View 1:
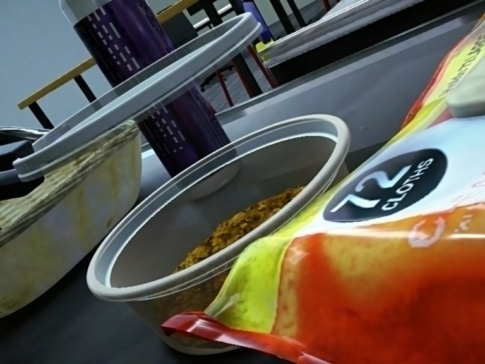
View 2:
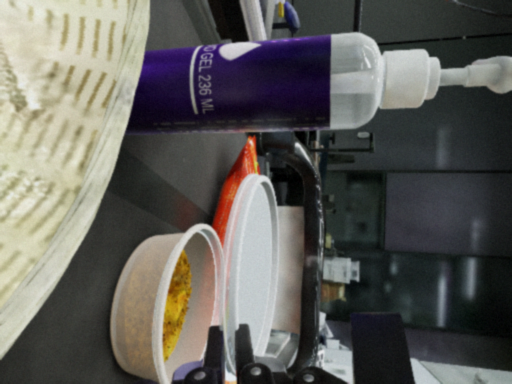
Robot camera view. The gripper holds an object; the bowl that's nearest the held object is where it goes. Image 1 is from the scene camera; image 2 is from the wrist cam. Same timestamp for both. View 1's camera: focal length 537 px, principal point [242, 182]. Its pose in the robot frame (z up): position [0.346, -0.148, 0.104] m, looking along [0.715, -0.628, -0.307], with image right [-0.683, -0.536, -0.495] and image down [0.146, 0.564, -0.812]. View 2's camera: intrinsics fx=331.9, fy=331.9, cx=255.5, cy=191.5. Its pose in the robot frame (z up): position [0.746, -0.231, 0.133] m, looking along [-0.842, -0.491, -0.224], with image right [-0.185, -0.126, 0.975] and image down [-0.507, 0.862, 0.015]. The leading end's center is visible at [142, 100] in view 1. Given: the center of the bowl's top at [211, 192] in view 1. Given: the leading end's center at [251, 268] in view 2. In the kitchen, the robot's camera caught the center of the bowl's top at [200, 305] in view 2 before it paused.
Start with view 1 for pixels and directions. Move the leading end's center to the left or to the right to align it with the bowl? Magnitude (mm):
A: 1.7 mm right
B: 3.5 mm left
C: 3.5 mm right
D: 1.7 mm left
C
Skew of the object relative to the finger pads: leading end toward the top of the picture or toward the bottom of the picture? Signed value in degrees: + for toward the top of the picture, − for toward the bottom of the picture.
-71.9
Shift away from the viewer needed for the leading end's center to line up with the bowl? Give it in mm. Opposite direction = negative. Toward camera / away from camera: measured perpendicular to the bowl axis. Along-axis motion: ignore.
-37.7
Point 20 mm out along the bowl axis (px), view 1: [185, 151]
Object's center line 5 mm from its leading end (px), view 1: [136, 90]
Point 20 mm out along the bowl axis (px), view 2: [226, 308]
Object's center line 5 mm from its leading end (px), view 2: [258, 269]
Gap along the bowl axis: 41.7 mm
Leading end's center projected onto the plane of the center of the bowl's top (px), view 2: [191, 264]
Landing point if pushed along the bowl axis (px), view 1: [192, 176]
